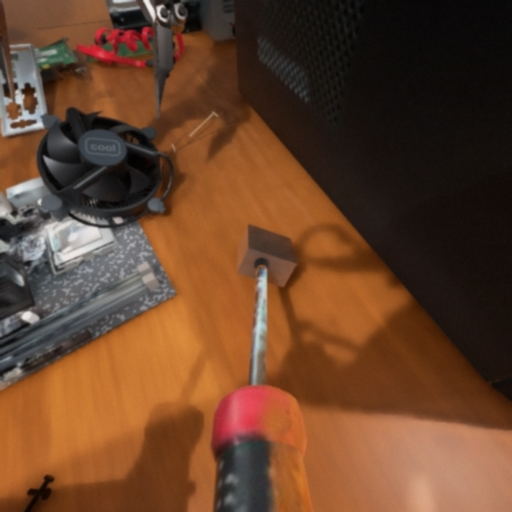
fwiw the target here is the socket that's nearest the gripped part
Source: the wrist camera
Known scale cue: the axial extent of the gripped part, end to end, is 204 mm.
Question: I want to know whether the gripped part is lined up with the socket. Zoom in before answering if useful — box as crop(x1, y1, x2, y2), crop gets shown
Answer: crop(200, 240, 300, 340)
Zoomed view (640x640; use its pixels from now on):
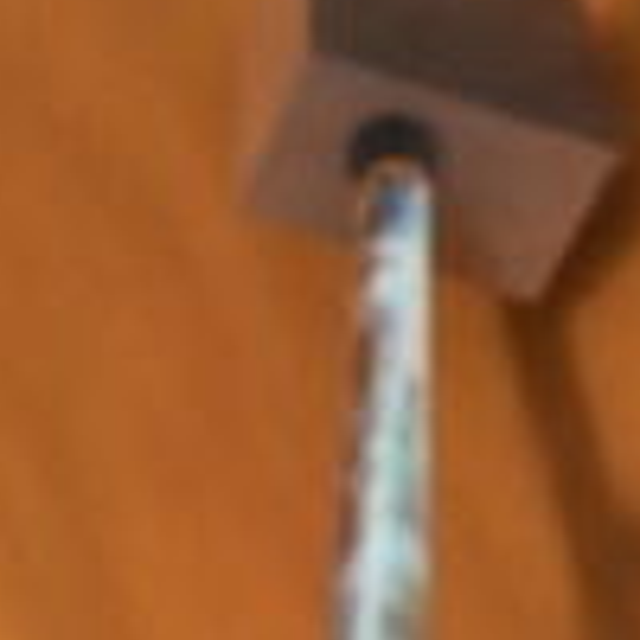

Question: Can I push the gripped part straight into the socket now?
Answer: Not yet. Swing the gripped part's rear end 4 deg further from the camera, pivoting on its leading end. Then push it straight in.
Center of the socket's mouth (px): x=395, y=156
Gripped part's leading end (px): x=395, y=179
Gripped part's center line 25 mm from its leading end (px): x=403, y=328
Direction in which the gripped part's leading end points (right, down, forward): [-0.01, -0.49, 0.87]
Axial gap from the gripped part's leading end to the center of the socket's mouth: 3.6 mm
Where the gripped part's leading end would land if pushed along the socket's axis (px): x=393, y=159
